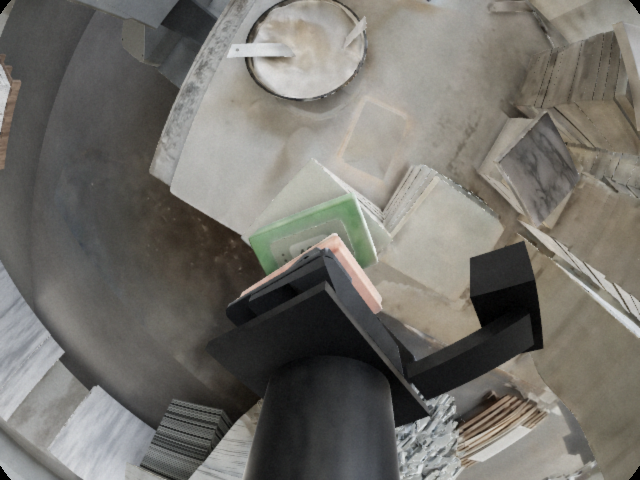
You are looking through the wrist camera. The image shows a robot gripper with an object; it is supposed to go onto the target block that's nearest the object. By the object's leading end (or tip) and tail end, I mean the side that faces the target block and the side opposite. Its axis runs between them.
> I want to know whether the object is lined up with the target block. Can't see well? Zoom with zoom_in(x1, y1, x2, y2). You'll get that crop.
zoom_in(160, 150, 400, 390)
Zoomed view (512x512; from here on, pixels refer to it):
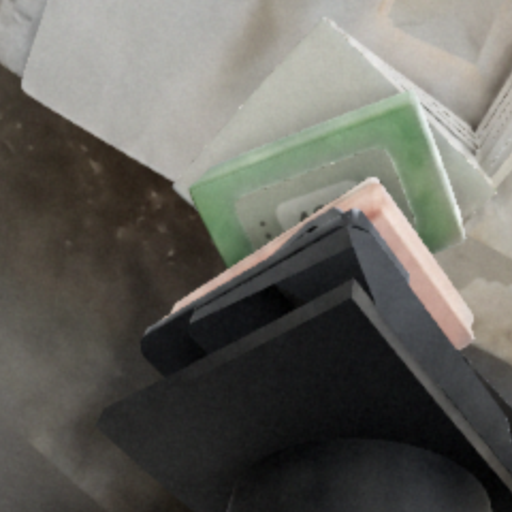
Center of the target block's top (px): (324, 216)
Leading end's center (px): (315, 302)
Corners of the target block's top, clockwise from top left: (185, 189), (416, 101), (467, 244), (248, 312)
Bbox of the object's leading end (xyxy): [174, 173, 460, 403]
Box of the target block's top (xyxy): [185, 101, 467, 312]
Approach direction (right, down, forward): [0.10, -0.34, 0.94]
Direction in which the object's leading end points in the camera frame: [0.00, -0.35, 0.94]
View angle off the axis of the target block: 23.5°
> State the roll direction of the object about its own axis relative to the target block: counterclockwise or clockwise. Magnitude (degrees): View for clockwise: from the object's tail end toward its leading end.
12.6° counterclockwise
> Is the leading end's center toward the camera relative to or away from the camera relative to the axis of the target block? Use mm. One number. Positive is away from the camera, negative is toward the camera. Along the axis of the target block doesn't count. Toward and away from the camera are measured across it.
32.0
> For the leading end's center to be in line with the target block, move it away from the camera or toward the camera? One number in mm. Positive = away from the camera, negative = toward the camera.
-32.0
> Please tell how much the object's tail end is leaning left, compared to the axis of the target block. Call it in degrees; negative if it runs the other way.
-5.8
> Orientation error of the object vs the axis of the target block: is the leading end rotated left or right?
Left
